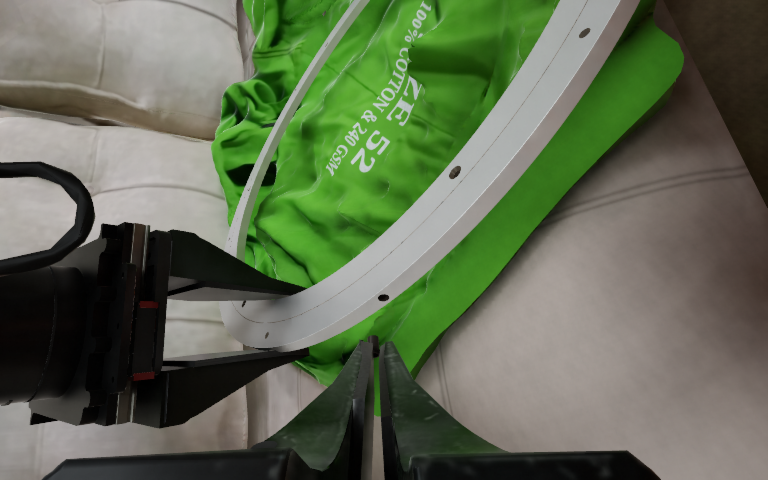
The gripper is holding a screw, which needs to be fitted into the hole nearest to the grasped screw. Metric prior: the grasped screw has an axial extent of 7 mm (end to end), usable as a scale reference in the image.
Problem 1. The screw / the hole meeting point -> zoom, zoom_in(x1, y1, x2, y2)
zoom_in(330, 290, 430, 390)
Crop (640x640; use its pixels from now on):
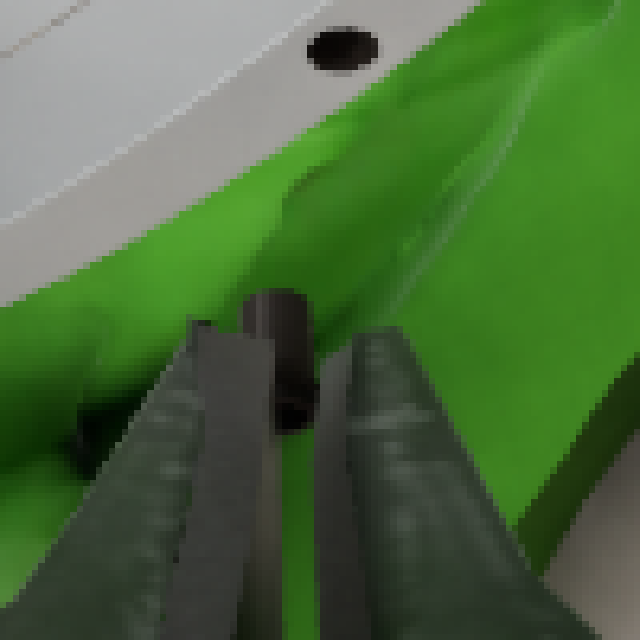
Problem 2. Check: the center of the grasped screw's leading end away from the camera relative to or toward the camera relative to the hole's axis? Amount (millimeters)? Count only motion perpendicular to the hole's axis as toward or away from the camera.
6 mm away
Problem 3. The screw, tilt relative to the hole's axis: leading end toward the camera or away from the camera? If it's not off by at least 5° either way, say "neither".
neither
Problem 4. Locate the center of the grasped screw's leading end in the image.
[275, 309]
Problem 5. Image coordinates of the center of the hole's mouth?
[343, 50]
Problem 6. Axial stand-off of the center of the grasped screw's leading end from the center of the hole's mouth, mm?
14 mm
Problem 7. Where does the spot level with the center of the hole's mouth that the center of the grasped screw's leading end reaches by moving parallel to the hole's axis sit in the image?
[263, 116]
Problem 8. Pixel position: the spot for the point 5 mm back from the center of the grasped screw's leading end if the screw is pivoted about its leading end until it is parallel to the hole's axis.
[280, 385]
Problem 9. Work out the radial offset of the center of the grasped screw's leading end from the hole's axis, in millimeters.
8
